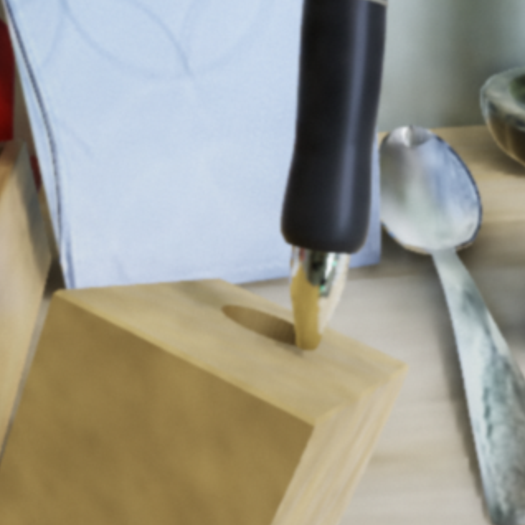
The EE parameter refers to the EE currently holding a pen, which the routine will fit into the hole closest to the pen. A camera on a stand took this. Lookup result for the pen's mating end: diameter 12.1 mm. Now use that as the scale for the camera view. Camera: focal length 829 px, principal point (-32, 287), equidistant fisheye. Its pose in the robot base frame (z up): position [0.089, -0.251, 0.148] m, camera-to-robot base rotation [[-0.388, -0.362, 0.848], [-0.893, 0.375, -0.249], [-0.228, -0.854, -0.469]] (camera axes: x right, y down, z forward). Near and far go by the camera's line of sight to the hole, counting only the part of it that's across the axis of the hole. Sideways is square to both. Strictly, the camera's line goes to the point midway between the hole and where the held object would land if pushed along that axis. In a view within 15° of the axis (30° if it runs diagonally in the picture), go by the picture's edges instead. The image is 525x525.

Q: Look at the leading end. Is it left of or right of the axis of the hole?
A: right
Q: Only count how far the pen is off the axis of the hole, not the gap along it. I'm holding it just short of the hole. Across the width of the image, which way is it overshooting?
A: To the right.
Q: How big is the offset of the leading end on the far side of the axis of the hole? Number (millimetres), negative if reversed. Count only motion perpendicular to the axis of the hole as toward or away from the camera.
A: -10.4
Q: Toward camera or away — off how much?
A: 10.4 mm toward the camera.
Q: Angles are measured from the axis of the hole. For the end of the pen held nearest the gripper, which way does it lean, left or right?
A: left
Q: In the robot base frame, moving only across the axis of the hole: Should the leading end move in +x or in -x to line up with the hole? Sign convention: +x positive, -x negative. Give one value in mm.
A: 11.3
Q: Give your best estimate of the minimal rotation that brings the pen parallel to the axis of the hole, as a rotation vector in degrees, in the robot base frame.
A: [9, -7, -4]
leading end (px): (306, 348)
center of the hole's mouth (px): (270, 325)
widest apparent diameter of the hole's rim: 104 px
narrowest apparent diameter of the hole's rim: 23 px
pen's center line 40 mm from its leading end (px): (341, 49)
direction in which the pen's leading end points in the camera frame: [-0.06, 0.97, 0.22]
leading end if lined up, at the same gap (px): (272, 318)
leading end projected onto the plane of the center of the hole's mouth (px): (303, 356)
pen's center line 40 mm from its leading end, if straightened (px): (400, 64)
